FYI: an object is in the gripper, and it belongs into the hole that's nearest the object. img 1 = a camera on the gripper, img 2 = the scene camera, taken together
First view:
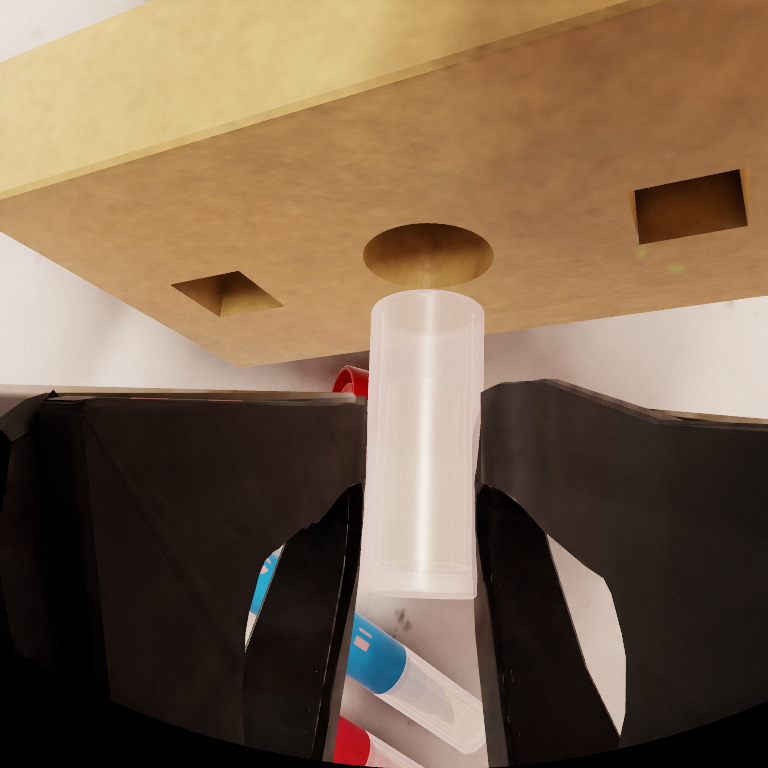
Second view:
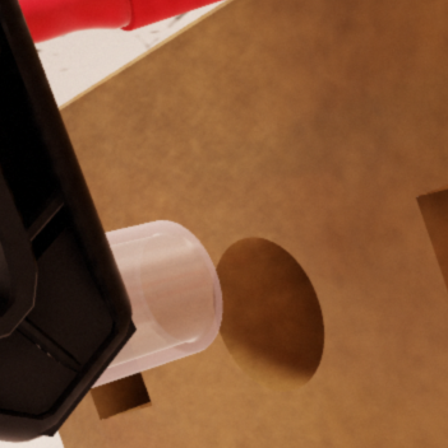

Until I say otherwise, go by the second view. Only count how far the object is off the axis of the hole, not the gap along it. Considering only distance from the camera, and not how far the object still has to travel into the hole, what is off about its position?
It is too close to the camera
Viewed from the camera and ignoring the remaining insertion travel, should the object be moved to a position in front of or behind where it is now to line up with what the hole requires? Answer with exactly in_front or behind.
behind
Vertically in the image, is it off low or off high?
High
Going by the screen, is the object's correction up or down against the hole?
The correction is down on the screen.
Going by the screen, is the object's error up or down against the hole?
The error is up on the screen.
